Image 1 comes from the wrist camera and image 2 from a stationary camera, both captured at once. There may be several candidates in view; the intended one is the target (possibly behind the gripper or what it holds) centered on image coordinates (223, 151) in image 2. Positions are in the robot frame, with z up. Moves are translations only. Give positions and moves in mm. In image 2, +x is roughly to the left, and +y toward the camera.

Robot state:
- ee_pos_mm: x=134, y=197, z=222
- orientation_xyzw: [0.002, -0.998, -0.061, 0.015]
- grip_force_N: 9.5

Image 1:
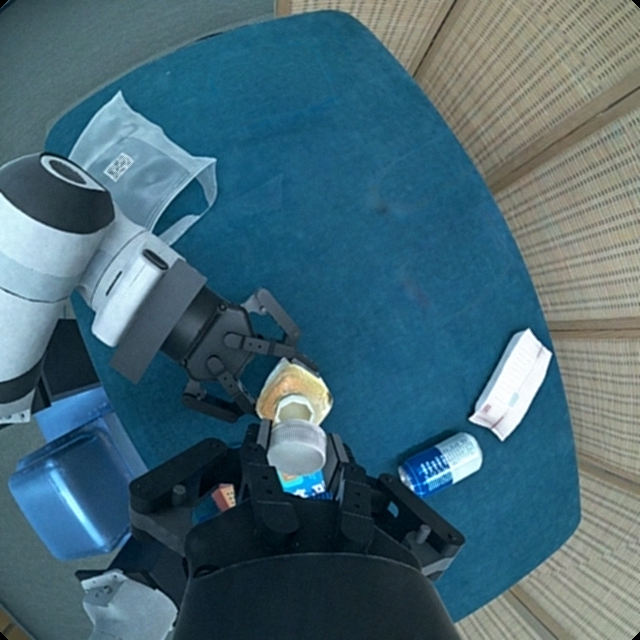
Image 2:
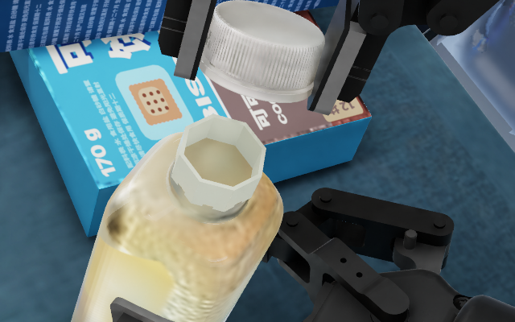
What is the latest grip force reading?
9.5 N
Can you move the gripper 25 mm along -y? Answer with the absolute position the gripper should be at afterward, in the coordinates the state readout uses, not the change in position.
x=134, y=172, z=222
